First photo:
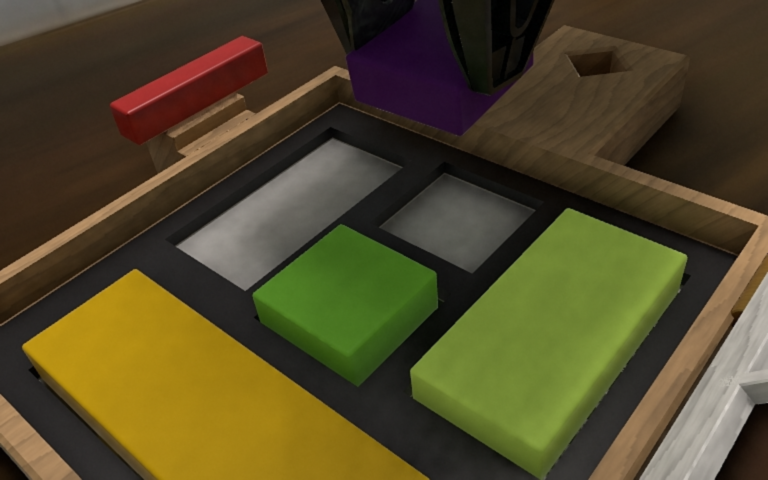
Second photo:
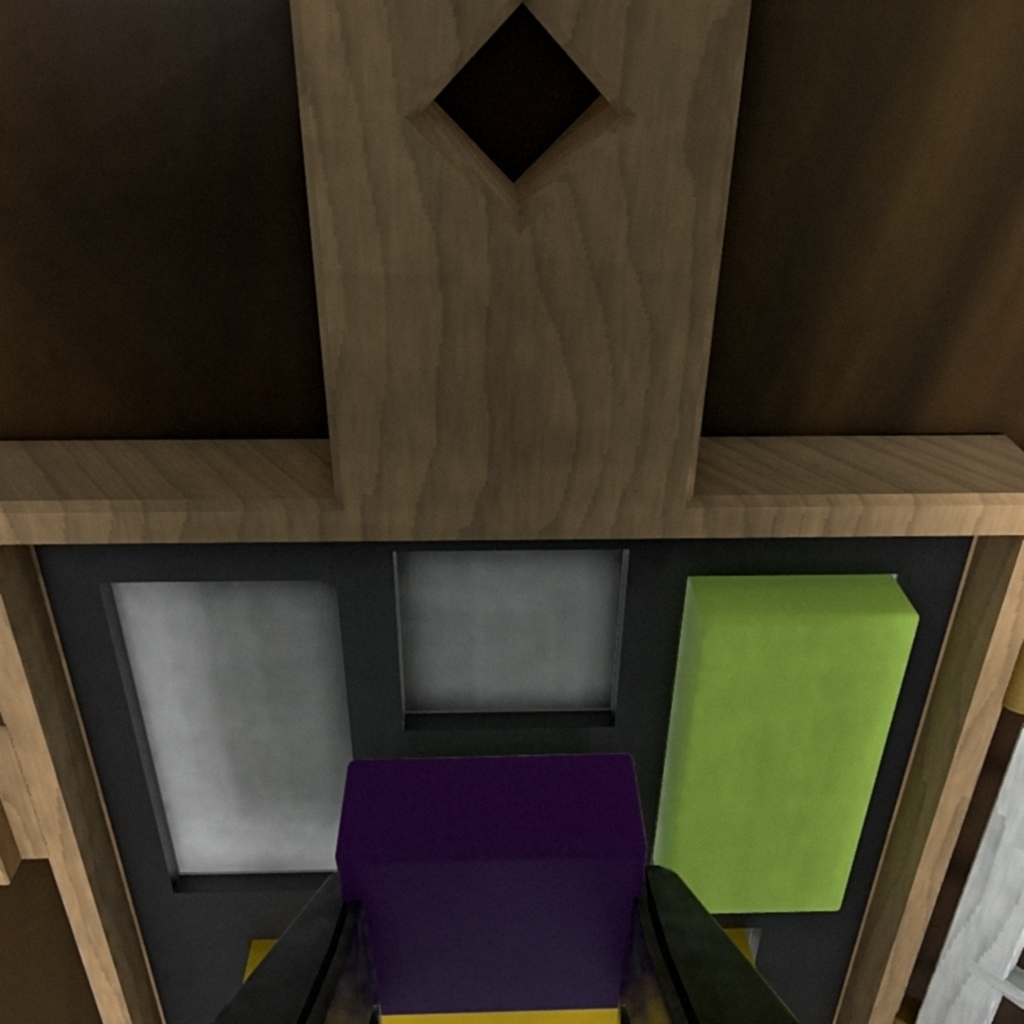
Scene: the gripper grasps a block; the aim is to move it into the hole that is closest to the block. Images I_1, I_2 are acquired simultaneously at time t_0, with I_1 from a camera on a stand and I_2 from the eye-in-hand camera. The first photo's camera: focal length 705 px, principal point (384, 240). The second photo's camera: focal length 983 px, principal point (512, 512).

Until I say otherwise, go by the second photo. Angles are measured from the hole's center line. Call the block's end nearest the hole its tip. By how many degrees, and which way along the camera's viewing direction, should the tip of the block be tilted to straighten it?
6° away from the camera
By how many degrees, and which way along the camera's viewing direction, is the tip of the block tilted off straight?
6° toward the camera
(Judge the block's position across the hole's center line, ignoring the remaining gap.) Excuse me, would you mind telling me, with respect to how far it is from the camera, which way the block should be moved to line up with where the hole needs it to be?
Farther from the camera
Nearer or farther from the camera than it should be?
nearer
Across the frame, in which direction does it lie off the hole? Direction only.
left
